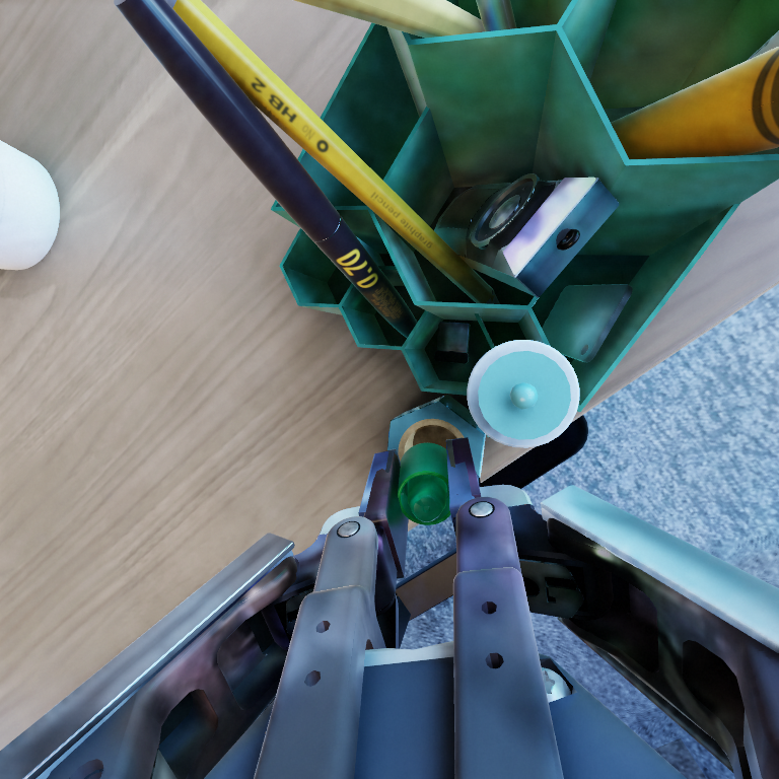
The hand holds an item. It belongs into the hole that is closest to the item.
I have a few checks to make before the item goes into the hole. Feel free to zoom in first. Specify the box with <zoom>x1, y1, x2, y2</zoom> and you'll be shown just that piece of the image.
<zoom>360, 400, 520, 560</zoom>
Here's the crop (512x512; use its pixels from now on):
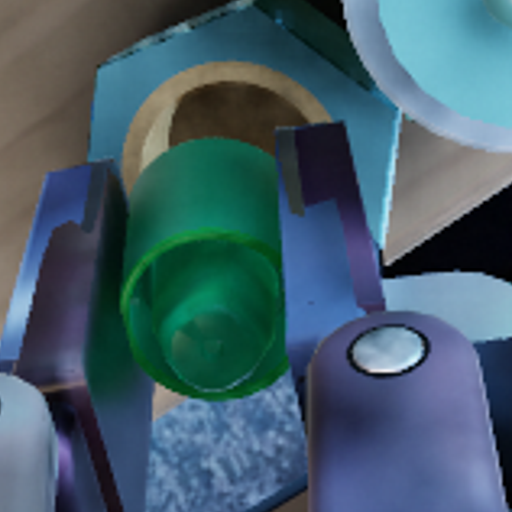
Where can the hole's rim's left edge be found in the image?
[140, 169]
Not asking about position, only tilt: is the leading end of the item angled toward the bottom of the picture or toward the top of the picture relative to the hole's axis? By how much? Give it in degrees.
Up, 10°
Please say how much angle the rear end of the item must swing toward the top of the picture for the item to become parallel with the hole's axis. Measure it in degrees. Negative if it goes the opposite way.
10
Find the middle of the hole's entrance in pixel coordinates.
[232, 174]
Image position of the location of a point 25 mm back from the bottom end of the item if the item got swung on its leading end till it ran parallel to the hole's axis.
[169, 291]
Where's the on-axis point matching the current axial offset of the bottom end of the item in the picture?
[216, 197]
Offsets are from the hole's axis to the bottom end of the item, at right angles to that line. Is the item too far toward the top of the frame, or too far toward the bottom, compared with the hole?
Too far toward the bottom
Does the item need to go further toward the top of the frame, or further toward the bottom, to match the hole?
Further toward the top
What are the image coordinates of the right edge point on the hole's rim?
[328, 179]
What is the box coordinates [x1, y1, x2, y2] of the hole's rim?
[140, 81, 327, 266]
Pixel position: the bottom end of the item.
[216, 221]
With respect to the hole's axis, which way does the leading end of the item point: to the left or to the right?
Left
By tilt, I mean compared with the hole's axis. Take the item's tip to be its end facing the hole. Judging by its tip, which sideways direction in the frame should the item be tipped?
Right
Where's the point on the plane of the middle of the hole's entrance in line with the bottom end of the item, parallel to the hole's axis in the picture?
[232, 197]
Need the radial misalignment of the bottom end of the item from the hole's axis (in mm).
3 mm
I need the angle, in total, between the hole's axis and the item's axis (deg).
13°
